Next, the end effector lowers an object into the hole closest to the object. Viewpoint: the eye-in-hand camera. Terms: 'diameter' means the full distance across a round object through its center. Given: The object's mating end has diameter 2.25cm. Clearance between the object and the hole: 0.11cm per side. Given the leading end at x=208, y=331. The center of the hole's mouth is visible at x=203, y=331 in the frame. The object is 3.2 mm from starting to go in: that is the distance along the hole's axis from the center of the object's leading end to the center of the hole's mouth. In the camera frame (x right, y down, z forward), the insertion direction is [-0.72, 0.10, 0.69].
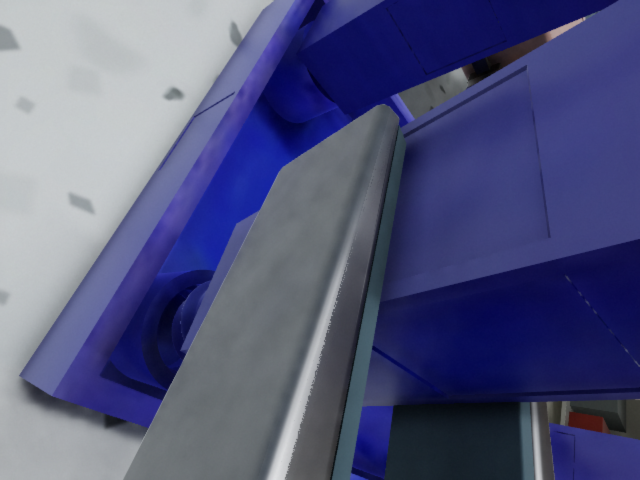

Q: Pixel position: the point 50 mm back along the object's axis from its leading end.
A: x=350, y=291
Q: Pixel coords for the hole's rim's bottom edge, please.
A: x=194, y=381
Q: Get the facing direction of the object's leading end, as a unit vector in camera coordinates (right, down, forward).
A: [-0.69, 0.29, 0.67]
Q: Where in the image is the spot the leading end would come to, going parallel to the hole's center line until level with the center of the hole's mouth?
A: x=202, y=331
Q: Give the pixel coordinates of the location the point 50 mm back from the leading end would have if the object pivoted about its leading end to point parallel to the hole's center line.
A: x=360, y=347
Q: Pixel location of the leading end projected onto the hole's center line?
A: x=209, y=331
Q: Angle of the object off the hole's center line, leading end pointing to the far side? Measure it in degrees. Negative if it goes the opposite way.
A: +3
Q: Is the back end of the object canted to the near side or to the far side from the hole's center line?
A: Near side
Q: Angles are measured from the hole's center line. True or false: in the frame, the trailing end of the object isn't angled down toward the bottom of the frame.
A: True
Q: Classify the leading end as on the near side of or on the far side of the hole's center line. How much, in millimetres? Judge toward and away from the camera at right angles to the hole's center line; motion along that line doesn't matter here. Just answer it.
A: Near side, 0.4 mm
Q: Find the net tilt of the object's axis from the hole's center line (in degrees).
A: 11°
